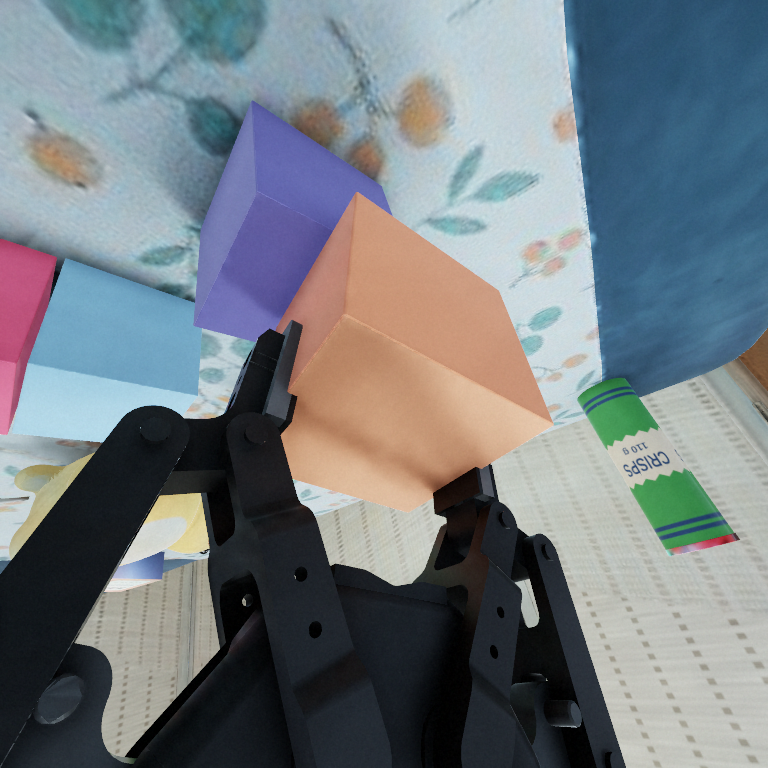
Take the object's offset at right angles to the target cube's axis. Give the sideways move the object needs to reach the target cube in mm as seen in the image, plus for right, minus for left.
-33.1 mm
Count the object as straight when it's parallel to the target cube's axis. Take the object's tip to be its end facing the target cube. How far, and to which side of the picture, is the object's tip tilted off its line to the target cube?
10.4° to the right
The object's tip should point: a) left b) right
a
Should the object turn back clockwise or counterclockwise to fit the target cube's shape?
clockwise
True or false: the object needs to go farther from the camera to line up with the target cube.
False
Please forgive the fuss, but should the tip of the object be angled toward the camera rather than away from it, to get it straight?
Yes
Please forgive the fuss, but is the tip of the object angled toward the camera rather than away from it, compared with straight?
No
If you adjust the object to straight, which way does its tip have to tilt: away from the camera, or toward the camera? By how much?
Toward the camera, 12.2 degrees
